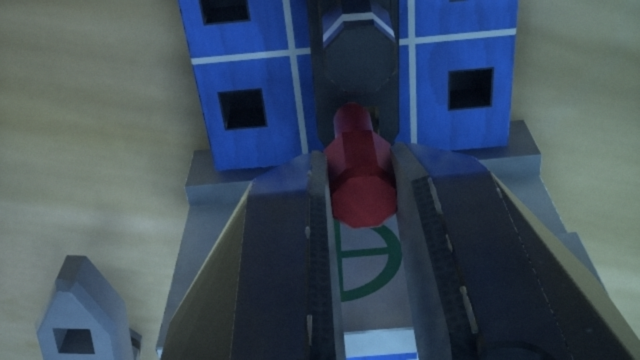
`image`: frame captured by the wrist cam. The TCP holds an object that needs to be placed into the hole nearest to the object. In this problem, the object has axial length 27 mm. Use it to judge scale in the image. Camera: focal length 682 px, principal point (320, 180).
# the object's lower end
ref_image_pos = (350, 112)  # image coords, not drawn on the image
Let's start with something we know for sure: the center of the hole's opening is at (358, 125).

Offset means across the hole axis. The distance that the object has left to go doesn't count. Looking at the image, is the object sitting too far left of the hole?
Yes
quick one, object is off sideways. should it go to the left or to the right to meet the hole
to the right
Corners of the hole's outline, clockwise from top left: (335, 108), (378, 105), (379, 142), (337, 145)
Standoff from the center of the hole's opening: 1 mm
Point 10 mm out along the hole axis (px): (361, 155)
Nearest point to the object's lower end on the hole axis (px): (358, 129)
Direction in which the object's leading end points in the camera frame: [-0.03, -0.57, 0.82]
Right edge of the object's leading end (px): (365, 110)
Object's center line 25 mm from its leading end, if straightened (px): (359, 195)
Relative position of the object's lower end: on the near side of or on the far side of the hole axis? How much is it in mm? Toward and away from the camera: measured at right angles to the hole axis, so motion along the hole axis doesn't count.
Near side, 4 mm
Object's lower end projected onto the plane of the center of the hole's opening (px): (350, 108)
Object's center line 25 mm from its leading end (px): (363, 194)
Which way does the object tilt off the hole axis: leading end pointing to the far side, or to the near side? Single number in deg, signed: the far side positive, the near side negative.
0
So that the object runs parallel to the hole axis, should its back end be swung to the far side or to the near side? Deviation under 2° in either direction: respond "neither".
neither
